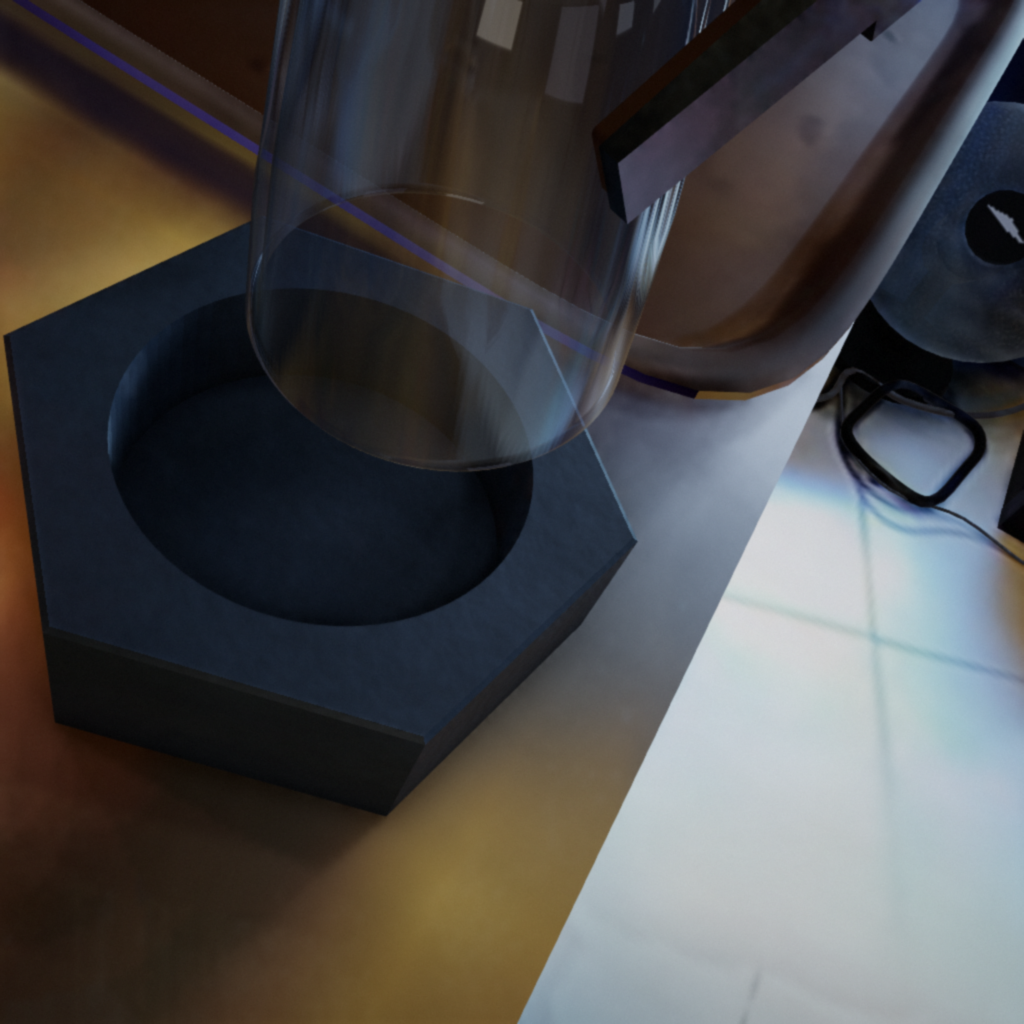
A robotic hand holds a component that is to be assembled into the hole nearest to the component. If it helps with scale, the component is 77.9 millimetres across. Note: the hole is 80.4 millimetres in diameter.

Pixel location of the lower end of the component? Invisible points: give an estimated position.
(439, 320)

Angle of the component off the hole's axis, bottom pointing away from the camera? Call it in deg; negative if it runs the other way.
3

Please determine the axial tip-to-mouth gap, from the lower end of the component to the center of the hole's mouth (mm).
6.7 mm

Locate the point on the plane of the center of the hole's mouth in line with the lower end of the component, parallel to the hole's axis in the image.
(432, 342)

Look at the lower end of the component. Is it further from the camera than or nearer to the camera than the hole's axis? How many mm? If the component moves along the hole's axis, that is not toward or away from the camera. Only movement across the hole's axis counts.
further, 33.0 mm

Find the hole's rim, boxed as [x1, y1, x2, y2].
[108, 288, 531, 626]

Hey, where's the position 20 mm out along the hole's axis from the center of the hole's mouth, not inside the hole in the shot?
(348, 370)

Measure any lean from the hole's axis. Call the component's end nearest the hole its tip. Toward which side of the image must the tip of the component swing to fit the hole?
Left

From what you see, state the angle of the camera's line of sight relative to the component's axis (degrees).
43 deg

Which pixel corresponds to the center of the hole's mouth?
(332, 440)

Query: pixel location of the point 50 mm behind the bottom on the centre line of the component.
(480, 118)

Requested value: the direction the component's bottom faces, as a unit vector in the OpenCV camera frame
[-0.20, 0.53, 0.82]

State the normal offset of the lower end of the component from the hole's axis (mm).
35.8 mm
